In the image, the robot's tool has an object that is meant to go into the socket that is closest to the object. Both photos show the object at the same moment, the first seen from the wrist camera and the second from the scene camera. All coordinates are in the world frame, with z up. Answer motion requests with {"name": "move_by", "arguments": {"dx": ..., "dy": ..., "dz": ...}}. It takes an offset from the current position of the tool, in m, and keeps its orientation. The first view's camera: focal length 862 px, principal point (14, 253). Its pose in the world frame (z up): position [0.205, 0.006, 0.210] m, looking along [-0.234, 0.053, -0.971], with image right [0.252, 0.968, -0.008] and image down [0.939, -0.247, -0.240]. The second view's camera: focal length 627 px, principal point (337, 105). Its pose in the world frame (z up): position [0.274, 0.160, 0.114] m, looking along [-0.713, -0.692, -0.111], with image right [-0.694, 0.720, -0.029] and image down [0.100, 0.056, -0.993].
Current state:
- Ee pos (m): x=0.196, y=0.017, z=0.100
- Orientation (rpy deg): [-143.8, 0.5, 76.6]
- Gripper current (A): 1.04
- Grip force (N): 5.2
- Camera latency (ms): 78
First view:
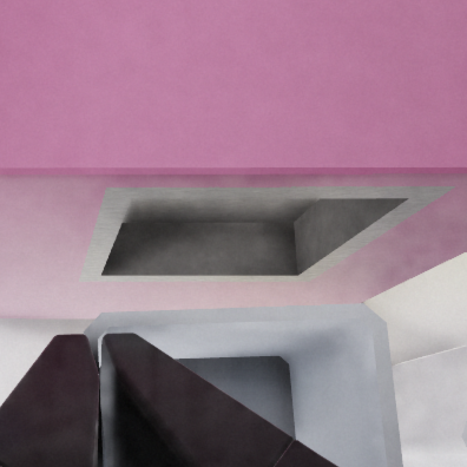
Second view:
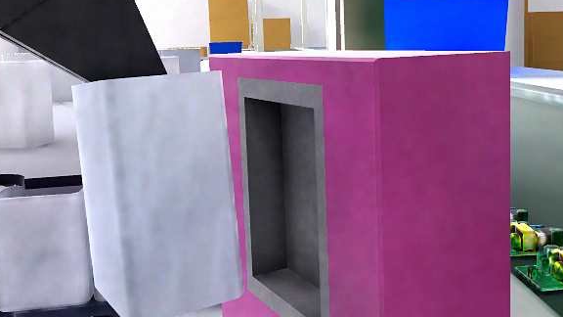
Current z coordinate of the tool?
0.100
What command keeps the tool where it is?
{"name": "move_by", "arguments": {"dx": 0.000, "dy": 0.000, "dz": 0.000}}
